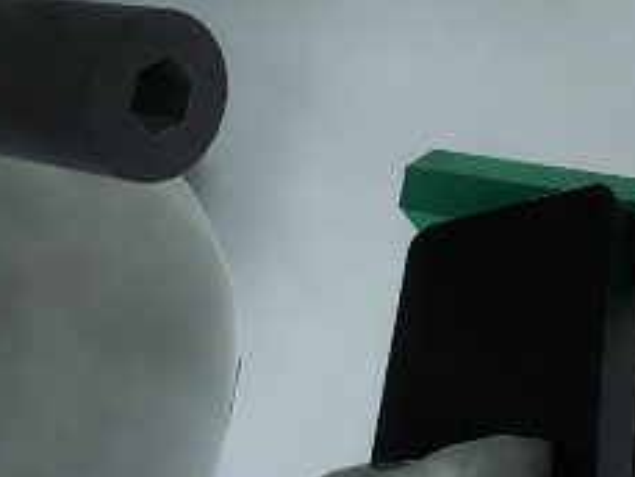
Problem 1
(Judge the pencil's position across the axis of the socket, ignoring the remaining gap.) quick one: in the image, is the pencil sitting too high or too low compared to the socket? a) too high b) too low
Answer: b
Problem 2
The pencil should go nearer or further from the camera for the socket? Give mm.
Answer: Nearer, 6.6 mm.
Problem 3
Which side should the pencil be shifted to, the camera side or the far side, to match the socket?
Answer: The camera side, 6.6 mm.
